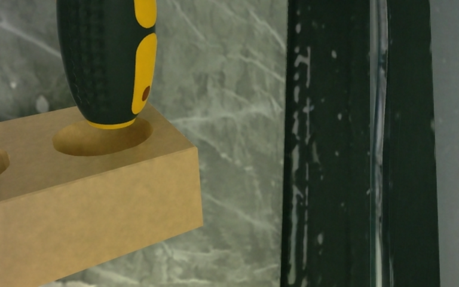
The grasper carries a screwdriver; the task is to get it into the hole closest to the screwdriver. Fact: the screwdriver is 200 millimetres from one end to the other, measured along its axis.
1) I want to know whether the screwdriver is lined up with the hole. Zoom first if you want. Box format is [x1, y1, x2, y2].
[0, 0, 260, 260]
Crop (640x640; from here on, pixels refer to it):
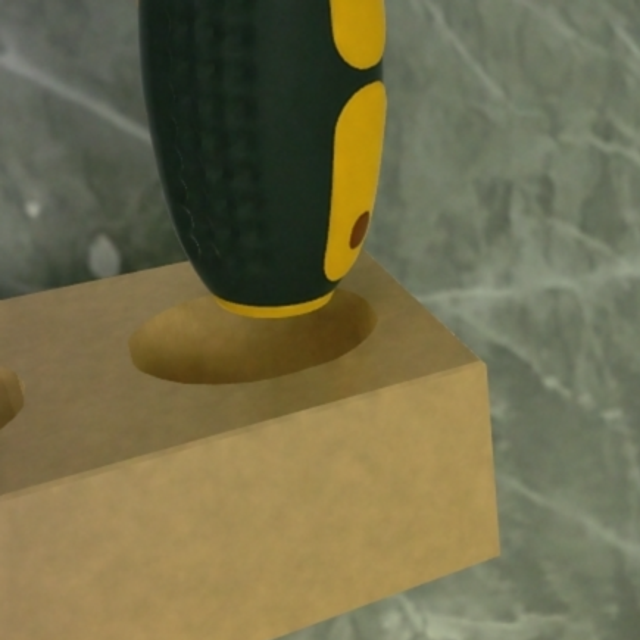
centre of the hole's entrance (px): [254, 329]
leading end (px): [274, 296]
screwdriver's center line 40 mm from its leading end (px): [264, 30]
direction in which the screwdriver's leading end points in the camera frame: [-0.10, 0.87, 0.49]
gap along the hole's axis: 3.9 mm
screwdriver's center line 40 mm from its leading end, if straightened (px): [227, 28]
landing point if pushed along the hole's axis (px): [278, 319]
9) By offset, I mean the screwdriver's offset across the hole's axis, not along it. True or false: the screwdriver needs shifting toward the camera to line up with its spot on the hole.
True
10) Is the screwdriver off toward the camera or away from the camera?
away from the camera
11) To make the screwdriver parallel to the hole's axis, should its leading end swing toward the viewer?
yes
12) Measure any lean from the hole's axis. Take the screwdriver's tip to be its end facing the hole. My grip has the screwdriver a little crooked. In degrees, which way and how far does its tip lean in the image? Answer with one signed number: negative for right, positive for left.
6.6°
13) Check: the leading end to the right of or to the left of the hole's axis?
right
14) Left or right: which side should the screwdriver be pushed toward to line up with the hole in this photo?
left
